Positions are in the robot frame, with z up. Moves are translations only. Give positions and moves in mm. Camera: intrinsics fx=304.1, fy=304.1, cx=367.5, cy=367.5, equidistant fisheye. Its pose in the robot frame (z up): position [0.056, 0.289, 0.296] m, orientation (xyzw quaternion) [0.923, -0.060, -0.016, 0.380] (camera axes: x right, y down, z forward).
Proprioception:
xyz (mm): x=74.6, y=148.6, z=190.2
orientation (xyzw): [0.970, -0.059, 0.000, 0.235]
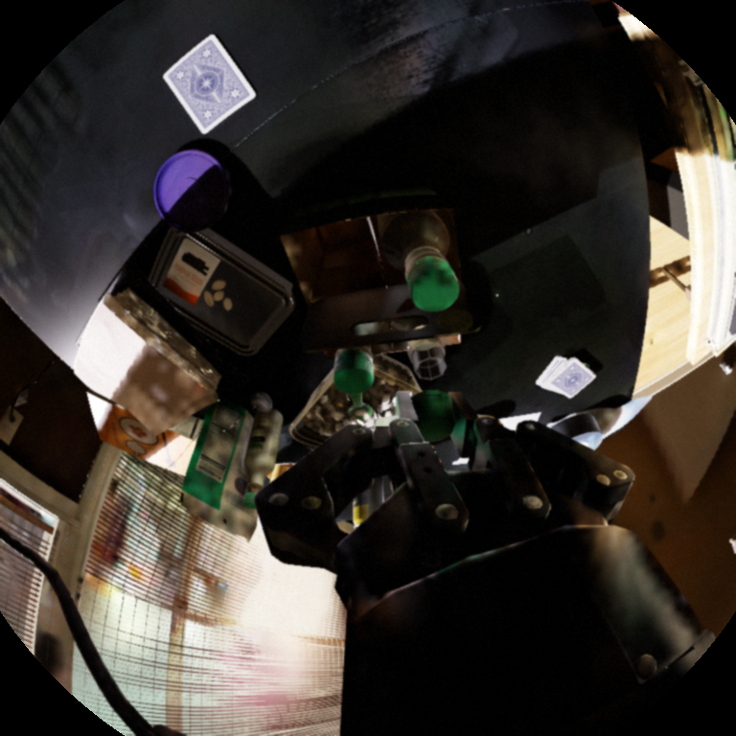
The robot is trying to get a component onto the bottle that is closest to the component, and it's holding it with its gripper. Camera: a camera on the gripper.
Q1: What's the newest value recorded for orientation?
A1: [0.970, -0.059, 0.000, 0.235]

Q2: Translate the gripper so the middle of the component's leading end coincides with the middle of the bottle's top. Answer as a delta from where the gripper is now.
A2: x=5.1, y=-0.9, z=-28.3

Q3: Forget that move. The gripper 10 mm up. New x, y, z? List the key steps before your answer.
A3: Now at x=74.6, y=148.6, z=190.2
Move by x=0.0, y=0.0, z=10.0
x: 74.6 + 0.0 = 74.6
y: 148.6 + 0.0 = 148.6
z: 190.2 + 10.0 = 200.2
Answer: x=74.6, y=148.6, z=200.2
